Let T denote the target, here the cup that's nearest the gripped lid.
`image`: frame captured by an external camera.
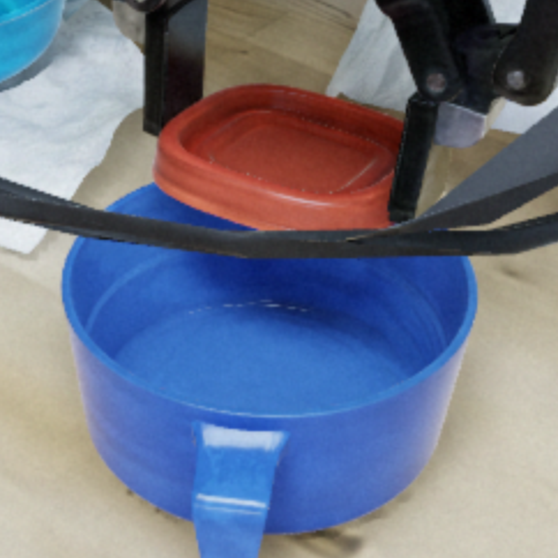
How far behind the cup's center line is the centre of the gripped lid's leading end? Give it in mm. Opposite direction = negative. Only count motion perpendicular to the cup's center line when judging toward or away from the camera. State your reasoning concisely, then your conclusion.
Leading end at (293, 178), cup at (266, 275)
Gap along the axis ≈ 9.1 mm
Pushed straight in, it lands at (291, 206)
Its miss has a component of 70.2 px away from the viewer
Scale that way ≈ 2.19 px/mm
Offset = 70.2 / 2.19 = 32.1 mm
Answer: 32.1
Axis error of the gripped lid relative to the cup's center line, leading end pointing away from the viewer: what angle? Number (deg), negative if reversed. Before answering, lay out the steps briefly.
Leading end at (293, 178)
10 mm back along its center line: (298, 145)
If it were straight, that would be at (294, 146)
The difference has a component of 2.4 px away from the viewer
At about 2.0 px/mm, that's 2.4 / 2.0 = 1.2 mm
Its tail end leans asin(1.2 / 10) = 7° that way, so its leading end points toward the viewer
Answer: -7
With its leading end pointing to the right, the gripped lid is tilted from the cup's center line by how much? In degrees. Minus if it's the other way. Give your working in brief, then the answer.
Leading end at (293, 178)
10 mm back along its center line: (298, 145)
If it were straight, that would be at (294, 146)
The difference has a component of 3.3 px to the right
At about 3.75 px/mm, that's 3.3 / 3.75 = 0.9 mm
Its tail end leans asin(0.9 / 10) = 5° that way, so its leading end points to the left
Answer: -5
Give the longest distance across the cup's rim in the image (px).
399 px
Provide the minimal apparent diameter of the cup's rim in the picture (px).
241 px
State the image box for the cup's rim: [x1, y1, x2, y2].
[70, 167, 469, 407]
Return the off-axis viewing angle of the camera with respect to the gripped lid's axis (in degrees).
64°
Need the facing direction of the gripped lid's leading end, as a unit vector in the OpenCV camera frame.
[-0.07, 0.83, 0.56]
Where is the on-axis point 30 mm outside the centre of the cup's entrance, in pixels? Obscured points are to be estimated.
(271, 178)
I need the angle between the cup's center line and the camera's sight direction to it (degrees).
53°
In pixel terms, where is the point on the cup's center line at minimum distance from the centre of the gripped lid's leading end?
(268, 246)
